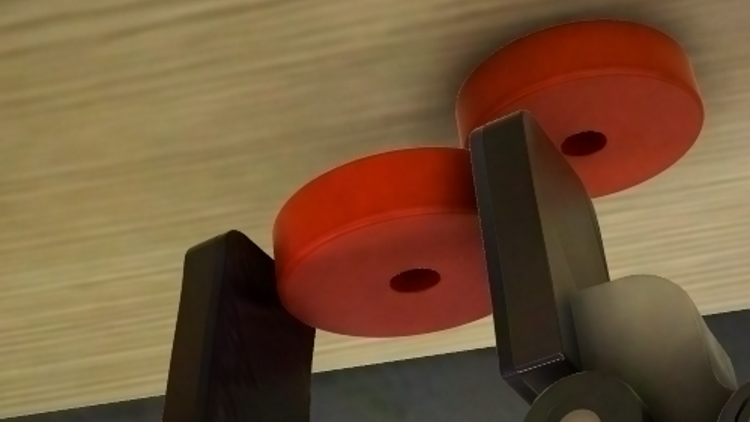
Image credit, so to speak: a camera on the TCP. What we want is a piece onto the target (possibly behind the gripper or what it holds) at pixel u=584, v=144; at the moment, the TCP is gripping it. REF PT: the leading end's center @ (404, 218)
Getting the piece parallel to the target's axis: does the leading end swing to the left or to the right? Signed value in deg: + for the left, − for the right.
-2
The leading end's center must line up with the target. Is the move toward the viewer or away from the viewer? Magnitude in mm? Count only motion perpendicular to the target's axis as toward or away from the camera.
away, 12.7 mm
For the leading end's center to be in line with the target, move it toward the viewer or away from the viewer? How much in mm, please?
away, 12.7 mm
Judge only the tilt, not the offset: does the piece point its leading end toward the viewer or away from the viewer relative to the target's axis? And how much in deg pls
away, 1°
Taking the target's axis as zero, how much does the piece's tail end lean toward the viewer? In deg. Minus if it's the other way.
1
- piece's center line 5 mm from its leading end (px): (409, 250)
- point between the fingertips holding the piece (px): (383, 204)
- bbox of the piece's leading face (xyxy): [271, 143, 536, 280]
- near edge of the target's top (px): (580, 74)
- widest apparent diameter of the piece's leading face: 267 px
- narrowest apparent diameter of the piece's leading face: 132 px
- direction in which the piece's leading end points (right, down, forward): [-0.11, -0.83, 0.54]
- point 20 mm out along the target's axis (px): (613, 262)
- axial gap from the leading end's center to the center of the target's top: 14.1 mm
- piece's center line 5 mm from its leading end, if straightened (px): (408, 250)
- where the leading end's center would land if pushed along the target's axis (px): (393, 133)
